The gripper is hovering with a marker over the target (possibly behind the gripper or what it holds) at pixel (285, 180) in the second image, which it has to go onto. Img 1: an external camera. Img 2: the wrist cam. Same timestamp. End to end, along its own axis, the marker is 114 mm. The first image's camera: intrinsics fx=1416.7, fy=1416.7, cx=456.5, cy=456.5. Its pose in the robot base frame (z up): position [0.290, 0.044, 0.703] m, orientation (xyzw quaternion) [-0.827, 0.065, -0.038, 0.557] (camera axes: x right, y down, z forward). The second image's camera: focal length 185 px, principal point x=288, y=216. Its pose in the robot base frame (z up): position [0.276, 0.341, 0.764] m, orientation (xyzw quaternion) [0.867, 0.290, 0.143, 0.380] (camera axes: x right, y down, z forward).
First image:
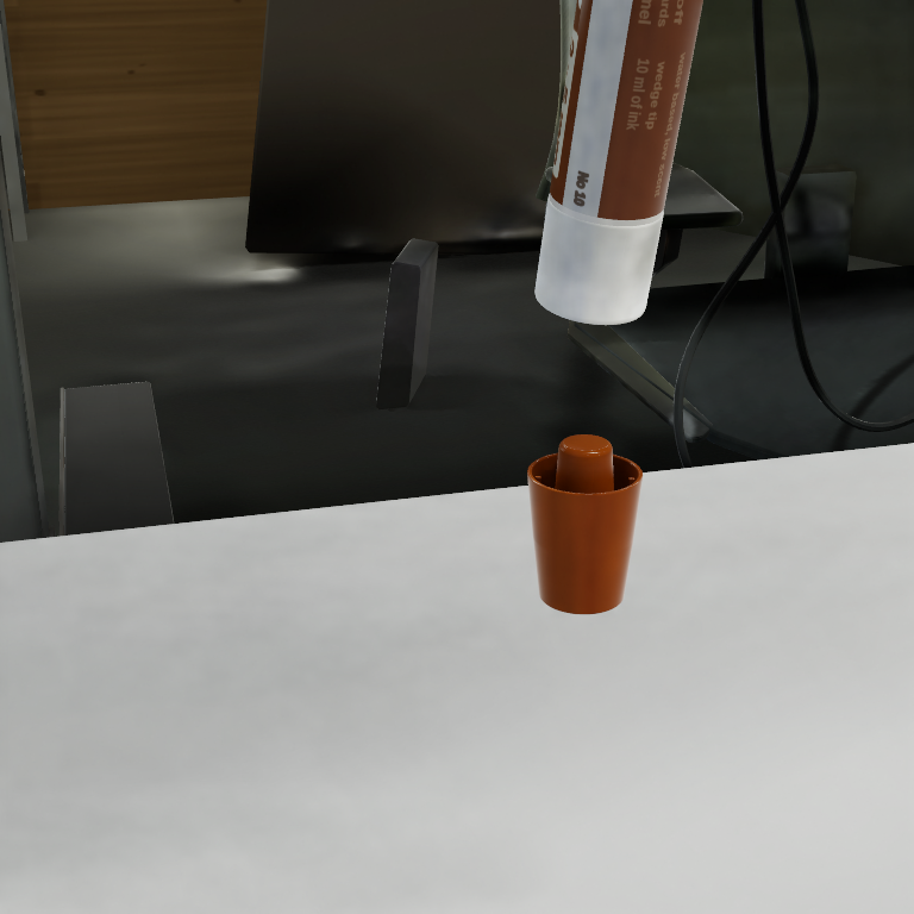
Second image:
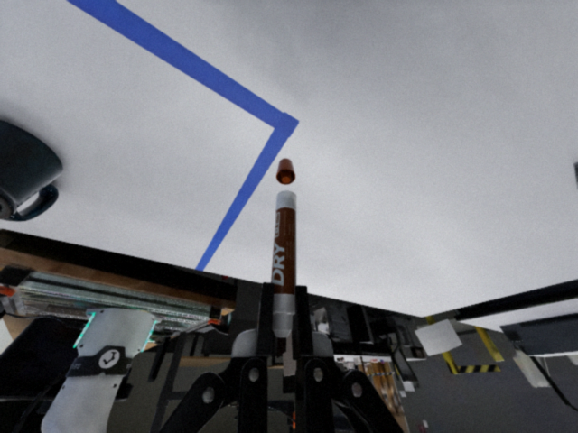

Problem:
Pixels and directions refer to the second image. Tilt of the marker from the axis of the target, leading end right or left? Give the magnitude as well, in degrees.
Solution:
3° right
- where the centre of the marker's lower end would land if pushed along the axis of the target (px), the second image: x=286, y=180
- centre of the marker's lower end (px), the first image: x=589, y=300
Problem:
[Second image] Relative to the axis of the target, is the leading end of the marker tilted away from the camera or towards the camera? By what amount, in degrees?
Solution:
11° towards
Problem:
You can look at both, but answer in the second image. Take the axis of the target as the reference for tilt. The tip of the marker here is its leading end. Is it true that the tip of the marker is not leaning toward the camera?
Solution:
No
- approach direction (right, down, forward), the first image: [0.01, 0.93, 0.38]
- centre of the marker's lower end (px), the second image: x=286, y=196
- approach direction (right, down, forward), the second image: [-0.03, -0.74, 0.67]
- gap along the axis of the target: 24.1 mm
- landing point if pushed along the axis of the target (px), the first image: x=586, y=442
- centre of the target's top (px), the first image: x=585, y=442
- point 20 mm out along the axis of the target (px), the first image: x=589, y=325
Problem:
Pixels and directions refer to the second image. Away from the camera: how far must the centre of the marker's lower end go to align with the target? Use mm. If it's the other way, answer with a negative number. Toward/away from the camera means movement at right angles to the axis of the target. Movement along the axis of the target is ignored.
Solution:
0.1
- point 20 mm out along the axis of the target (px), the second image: x=286, y=193
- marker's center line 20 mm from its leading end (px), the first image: x=609, y=180
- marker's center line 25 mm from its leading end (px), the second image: x=285, y=221
